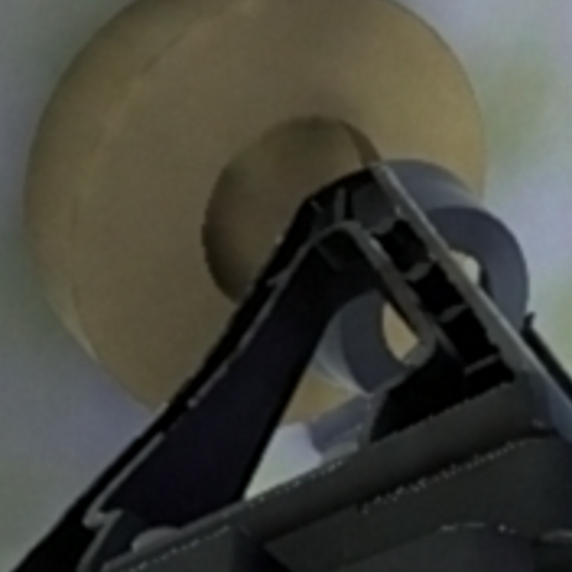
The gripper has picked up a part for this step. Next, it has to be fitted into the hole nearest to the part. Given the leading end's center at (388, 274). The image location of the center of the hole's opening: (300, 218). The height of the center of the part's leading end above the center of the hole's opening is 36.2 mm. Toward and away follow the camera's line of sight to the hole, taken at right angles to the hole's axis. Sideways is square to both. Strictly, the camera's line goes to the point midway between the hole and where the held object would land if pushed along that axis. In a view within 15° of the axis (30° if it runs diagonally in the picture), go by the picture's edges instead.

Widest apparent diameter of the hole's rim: 213 px
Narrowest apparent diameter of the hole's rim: 171 px
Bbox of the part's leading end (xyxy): [276, 158, 490, 387]
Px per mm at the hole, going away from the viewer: 4.6
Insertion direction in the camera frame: [-0.56, -0.29, 0.78]
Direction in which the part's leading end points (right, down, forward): [-0.48, -0.25, 0.84]
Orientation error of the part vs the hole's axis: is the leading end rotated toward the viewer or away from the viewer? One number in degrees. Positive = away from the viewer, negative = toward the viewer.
6.6
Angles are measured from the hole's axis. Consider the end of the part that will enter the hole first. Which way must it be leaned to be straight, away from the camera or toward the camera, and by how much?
Toward the camera, 6.6°
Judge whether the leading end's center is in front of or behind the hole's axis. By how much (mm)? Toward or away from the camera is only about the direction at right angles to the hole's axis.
7.1 mm in front
